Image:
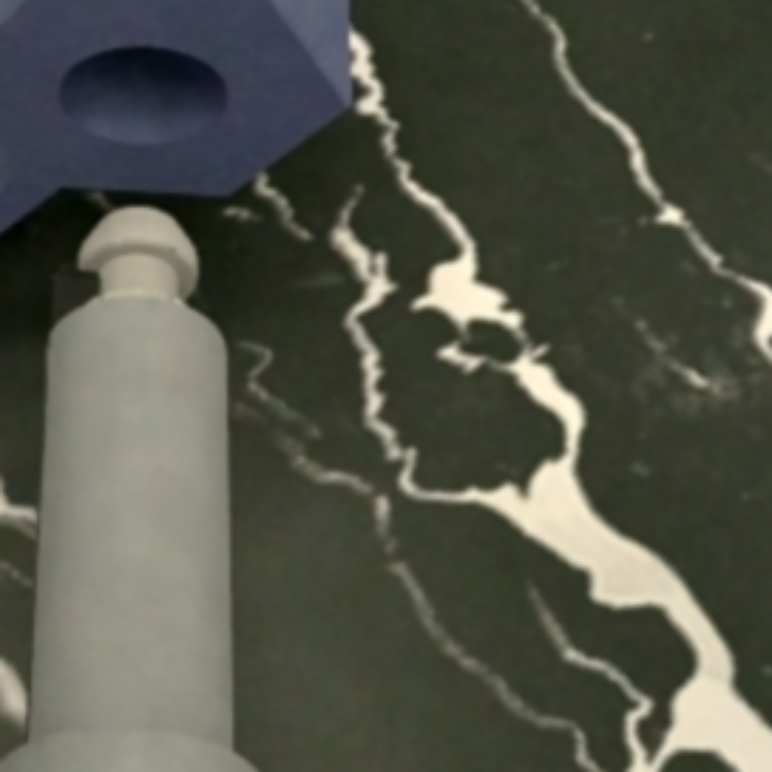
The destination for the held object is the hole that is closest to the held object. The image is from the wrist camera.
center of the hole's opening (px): (143, 96)
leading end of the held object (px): (138, 232)
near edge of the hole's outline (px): (144, 46)
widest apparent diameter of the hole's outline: 171 px
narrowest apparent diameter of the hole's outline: 97 px
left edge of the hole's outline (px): (58, 94)
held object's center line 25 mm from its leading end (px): (134, 452)
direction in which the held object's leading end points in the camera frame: [0.05, -0.74, 0.67]
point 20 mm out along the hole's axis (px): (137, 273)
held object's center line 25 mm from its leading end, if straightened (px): (130, 477)
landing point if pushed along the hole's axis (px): (142, 98)
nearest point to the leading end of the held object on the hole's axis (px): (138, 231)

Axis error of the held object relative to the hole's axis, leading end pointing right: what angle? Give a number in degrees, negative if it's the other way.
-0.6

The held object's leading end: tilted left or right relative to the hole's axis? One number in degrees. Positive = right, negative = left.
-0.6

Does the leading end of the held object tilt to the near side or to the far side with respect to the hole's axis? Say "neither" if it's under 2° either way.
far side

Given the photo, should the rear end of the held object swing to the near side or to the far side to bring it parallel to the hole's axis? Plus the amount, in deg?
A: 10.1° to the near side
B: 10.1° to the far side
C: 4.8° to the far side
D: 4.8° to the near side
B
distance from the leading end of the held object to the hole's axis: 0.2 mm
